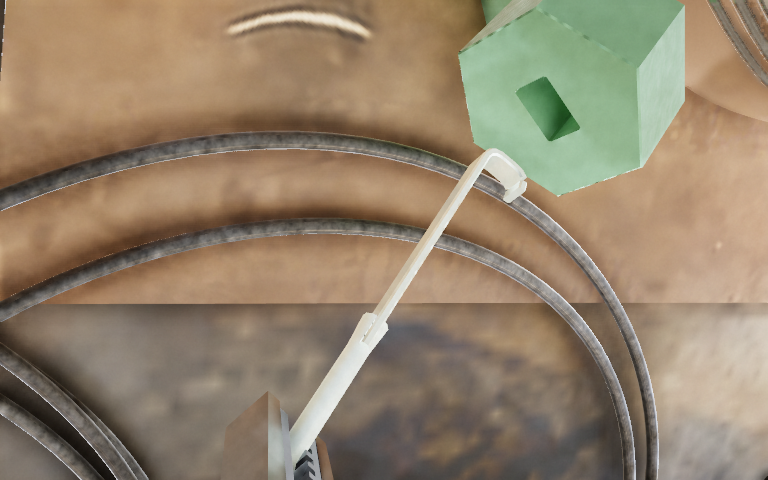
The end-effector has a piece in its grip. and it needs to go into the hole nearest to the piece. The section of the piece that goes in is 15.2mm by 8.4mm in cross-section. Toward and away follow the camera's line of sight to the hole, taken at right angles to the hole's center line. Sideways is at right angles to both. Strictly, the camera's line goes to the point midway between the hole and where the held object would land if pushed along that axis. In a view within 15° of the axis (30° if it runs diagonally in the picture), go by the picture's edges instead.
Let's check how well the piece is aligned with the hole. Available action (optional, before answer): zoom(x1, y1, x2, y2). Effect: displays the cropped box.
zoom(290, 0, 650, 360)
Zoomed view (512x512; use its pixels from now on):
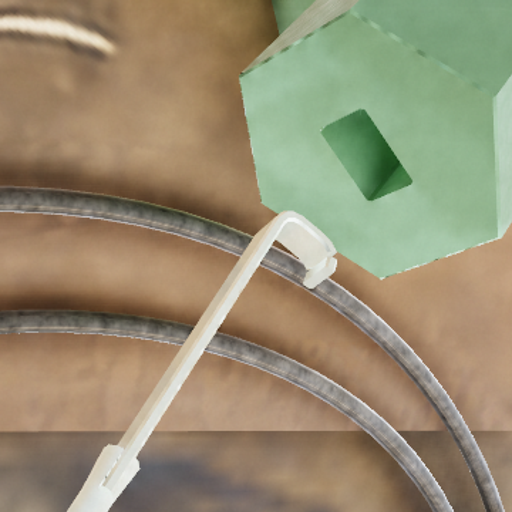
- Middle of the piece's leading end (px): (305, 235)
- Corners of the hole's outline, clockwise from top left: (318, 129), (363, 107), (414, 183), (368, 202)
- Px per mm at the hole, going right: 4.8

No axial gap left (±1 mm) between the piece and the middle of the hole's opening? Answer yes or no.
No
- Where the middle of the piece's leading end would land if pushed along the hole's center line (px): (373, 151)

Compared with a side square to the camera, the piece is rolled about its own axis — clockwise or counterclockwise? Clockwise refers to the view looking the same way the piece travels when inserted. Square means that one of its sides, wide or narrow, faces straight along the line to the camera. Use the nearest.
Clockwise

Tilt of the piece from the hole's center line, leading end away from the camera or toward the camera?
Toward

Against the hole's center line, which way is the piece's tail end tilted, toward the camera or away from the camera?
Away

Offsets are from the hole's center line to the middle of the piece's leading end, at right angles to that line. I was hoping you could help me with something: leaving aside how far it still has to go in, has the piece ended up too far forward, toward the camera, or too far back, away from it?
forward

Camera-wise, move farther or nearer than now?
Farther

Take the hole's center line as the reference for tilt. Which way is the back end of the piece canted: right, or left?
It's canted right.

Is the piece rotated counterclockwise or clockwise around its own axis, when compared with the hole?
Counterclockwise

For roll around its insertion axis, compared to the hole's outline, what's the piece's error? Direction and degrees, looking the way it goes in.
Counterclockwise 13.5°
